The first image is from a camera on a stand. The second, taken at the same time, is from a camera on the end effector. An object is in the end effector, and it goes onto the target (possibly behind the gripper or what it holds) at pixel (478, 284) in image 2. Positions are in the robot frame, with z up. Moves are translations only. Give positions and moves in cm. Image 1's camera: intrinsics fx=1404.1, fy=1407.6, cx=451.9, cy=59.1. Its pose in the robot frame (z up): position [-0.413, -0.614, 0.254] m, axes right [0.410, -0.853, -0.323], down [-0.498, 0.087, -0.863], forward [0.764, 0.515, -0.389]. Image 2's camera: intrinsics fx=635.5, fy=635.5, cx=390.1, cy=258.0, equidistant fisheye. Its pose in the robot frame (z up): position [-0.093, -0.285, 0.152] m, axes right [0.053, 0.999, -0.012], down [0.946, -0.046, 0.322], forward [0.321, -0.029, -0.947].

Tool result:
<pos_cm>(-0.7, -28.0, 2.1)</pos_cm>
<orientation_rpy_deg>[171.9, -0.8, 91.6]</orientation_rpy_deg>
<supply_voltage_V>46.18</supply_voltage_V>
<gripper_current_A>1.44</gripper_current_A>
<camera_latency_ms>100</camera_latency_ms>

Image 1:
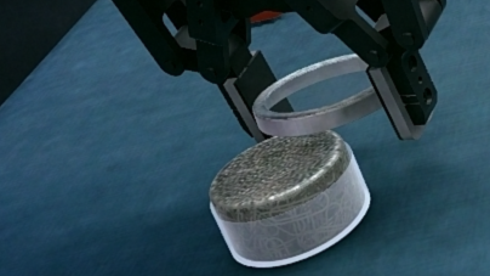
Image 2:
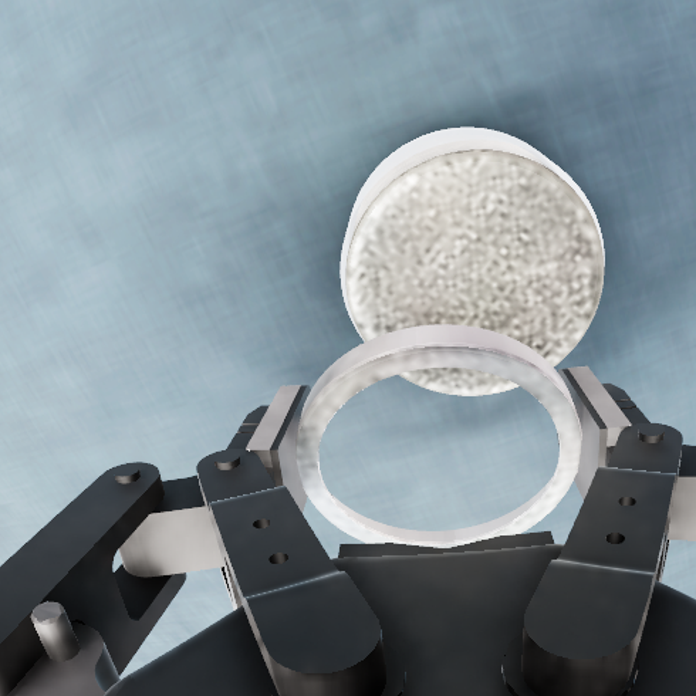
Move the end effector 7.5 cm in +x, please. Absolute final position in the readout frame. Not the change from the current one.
(6.8, -28.0, 2.1)
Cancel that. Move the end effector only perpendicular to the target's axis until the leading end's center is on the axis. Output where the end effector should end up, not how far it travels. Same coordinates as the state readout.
(-4.2, -27.0, 2.1)
